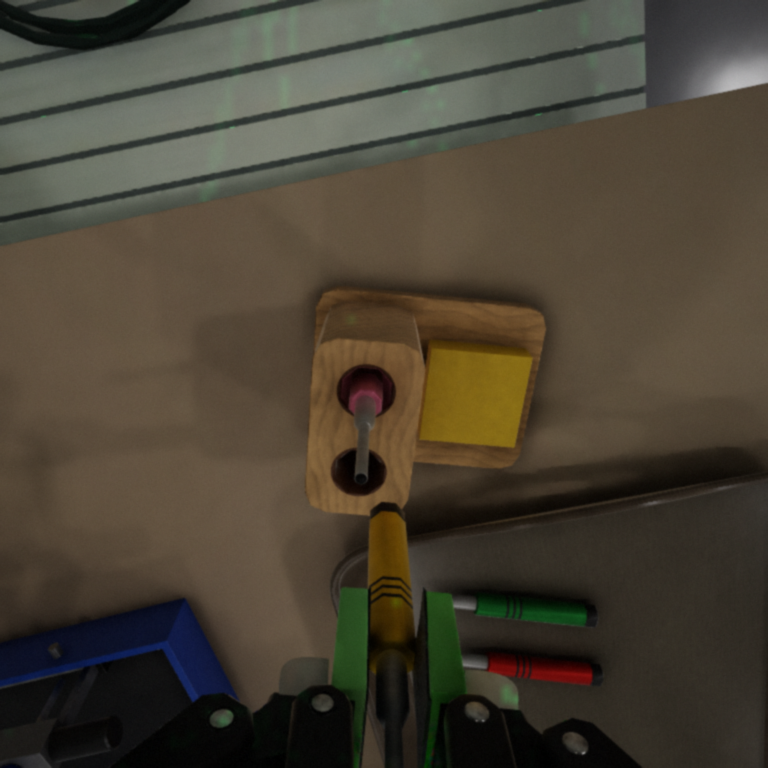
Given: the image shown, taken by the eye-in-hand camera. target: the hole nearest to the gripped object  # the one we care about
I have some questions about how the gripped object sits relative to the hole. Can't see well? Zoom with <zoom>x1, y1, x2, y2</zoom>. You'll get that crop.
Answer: <zoom>290, 420, 520, 650</zoom>
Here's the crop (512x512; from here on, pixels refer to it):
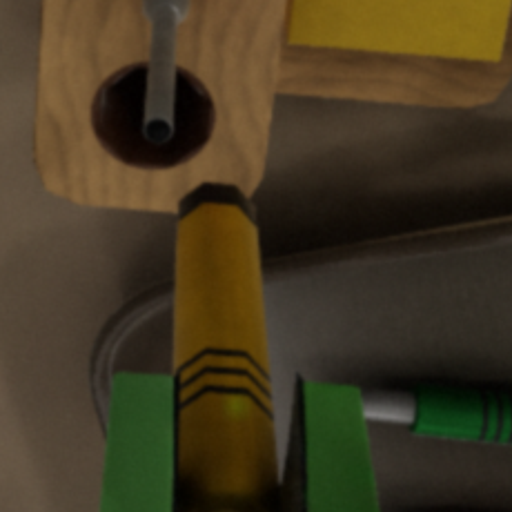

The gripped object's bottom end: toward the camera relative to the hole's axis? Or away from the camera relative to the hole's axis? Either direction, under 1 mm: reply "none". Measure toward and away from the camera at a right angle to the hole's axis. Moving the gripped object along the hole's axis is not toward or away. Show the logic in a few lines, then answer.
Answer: Leading end at (215, 214), hole at (152, 116)
Gap along the axis ≈ 33.4 mm
Pushed straight in, it lands at (214, 115)
Its miss has a component of 2.7 px toward the camera
Scale that way ≈ 4.47 px/mm
Offset = 2.7 / 4.47 = 0.6 mm
=> none

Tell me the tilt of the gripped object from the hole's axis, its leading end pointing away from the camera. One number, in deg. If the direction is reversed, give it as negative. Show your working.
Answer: Leading end at (215, 214)
50 mm back along its center line: (221, 401)
If it were straight, that would be at (218, 426)
The difference has a component of 24.2 px toward the camera
At about 5.8 px/mm, that's 24.2 / 5.8 = 4.2 mm
Its rear end leans asin(4.2 / 50) = 5° that way, so its leading end points away from the camera
=> +5

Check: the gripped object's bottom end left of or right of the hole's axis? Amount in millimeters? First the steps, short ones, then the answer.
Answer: Leading end at (215, 214), hole at (152, 116)
Gap along the axis ≈ 33.4 mm
Pushed straight in, it lands at (214, 115)
Its miss has a component of 61.1 px right
Scale that way ≈ 5.12 px/mm
Offset = 61.1 / 5.12 = 11.9 mm
=> 11.9 mm right
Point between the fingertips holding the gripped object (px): (227, 450)
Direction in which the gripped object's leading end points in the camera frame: [-0.01, -0.29, 0.96]
